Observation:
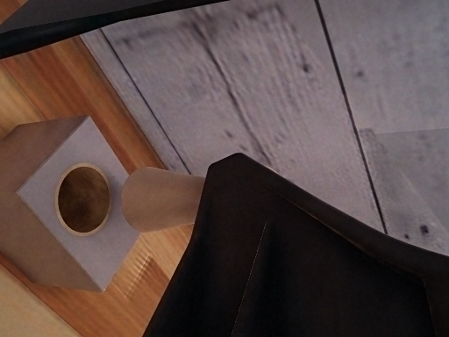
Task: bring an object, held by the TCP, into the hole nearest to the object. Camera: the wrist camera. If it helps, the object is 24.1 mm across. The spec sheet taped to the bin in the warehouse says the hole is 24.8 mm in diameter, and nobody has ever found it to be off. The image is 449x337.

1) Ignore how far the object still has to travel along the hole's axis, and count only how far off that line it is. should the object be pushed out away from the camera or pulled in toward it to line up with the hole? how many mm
pulled in toward the camera, 8.4 mm
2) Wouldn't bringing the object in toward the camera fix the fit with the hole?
Yes
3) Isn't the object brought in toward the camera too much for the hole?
No
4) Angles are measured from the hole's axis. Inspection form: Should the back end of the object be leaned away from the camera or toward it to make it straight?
The back end should be leaned 10° away from the camera.
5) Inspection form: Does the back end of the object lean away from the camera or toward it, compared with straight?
The back end leans 10° toward the camera.
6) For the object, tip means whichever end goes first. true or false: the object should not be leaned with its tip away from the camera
true
